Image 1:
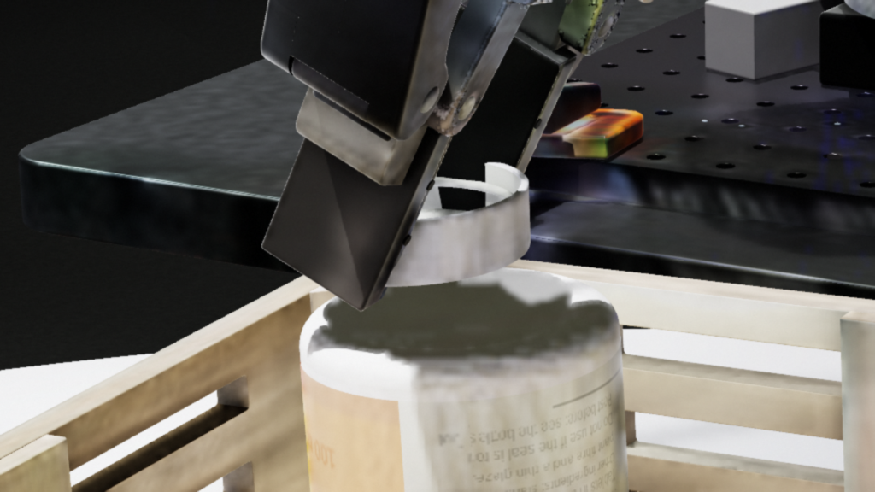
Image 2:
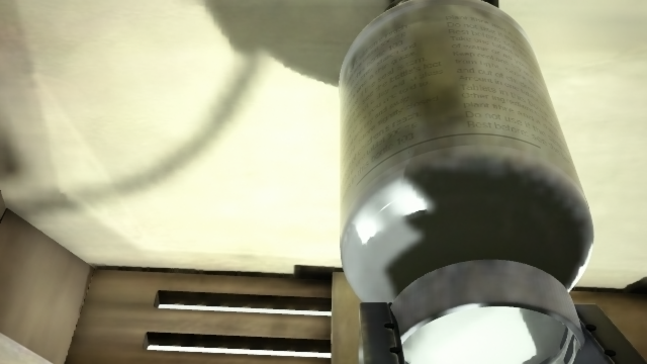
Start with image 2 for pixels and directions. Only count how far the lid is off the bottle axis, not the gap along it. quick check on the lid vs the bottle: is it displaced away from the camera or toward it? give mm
away from the camera, 6.7 mm
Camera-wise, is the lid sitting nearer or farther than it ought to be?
farther
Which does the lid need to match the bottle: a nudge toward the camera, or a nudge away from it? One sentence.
It needs a nudge toward the camera.
